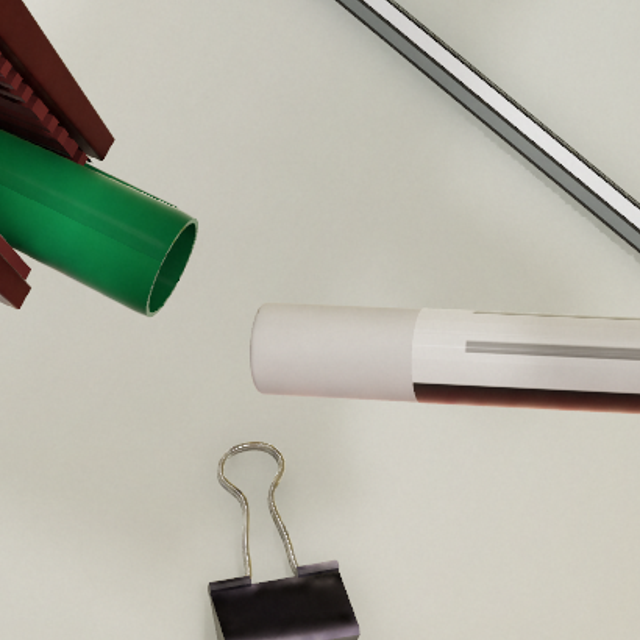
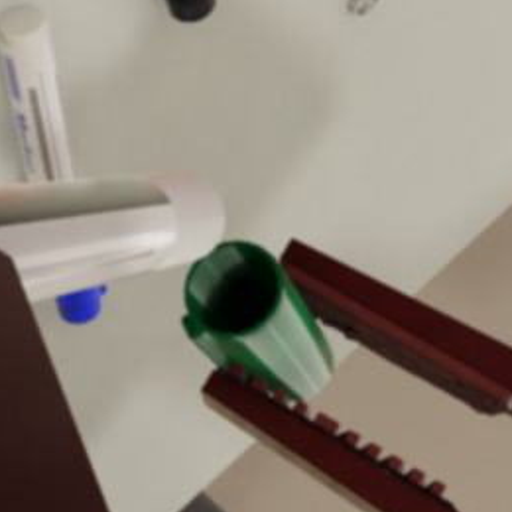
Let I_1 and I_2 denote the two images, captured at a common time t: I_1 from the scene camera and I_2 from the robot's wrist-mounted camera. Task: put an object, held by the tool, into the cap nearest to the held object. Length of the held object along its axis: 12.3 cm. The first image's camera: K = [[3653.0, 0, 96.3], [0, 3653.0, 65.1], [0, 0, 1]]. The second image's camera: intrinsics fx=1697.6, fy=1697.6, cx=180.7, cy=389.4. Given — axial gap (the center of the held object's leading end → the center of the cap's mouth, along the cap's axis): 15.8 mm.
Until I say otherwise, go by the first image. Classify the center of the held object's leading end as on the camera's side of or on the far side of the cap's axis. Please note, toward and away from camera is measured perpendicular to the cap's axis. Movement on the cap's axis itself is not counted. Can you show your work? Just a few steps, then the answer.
The first image: leading end at (260, 348), cap at (172, 268)
The second image: leading end at (183, 217), cap at (232, 288)
Let g be the gap along the axis, d the offset away from the first image's camera, and s the offset downward in the first image
s ≈ 4.8 mm
In the first image it looks 16.5 mm out along the axis: 0.98 g + 0.22 d = 16.5
In the second image it looks 12.8 mm out along the axis: 0.41 g + 0.76 d + 0.5 s = 12.8
Solving: g = 15.7 mm, d = 5.2 mm
Answer: Far side
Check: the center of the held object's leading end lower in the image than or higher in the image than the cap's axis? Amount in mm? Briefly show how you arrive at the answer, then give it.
Leading end at (260, 348), cap at (172, 268)
Gap along the axis ≈ 15.8 mm
Pushed straight in, it lands at (164, 301)
Its miss has a component of 33.3 px down in the image
Scale that way ≈ 6.88 px/mm
Offset = 33.3 / 6.88 = 4.8 mm
Answer: Lower, 4.8 mm
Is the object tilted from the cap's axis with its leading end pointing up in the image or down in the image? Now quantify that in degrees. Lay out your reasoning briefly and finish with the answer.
Leading end at (260, 348)
50 mm back along its center line: (602, 364)
If it were straight, that would be at (573, 500)
The difference has a component of 135.6 px up in the image
At about 7.08 px/mm, that's 135.6 / 7.08 = 19.2 mm
Its tail end leans asin(19.2 / 50) = 23° that way, so its leading end points down in the image
Answer: Down, 23 degrees
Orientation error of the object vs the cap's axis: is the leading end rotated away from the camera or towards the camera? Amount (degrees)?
Away, 6 degrees
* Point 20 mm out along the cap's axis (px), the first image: (294, 327)
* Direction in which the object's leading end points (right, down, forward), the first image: [-0.95, -0.02, 0.31]
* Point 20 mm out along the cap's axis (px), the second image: (196, 245)
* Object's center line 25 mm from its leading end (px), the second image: (126, 226)
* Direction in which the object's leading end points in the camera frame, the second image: [0.31, -0.15, 0.94]
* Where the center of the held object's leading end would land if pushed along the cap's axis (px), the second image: (212, 252)
